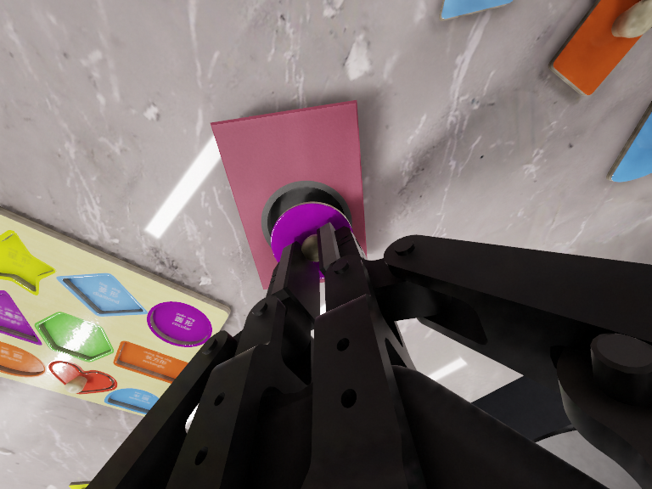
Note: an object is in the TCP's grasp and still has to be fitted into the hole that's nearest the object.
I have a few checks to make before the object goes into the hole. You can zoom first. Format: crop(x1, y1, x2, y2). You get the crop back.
crop(210, 130, 400, 320)
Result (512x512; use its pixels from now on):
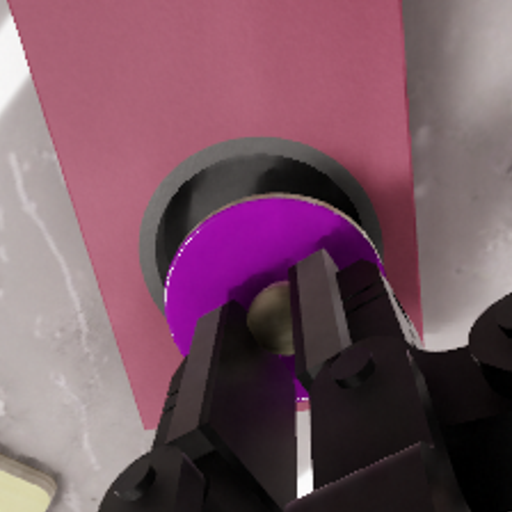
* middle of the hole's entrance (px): [262, 259]
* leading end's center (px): [278, 300]
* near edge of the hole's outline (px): [271, 154]
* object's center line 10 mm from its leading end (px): [276, 323]
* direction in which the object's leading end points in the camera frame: [-0.02, -0.42, 0.91]
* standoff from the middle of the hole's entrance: 10 mm
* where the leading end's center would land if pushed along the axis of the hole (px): [279, 278]
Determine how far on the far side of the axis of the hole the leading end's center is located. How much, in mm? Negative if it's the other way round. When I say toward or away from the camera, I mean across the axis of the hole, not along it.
4
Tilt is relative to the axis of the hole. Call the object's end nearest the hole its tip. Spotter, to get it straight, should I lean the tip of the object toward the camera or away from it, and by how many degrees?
Toward the camera, 2.7°
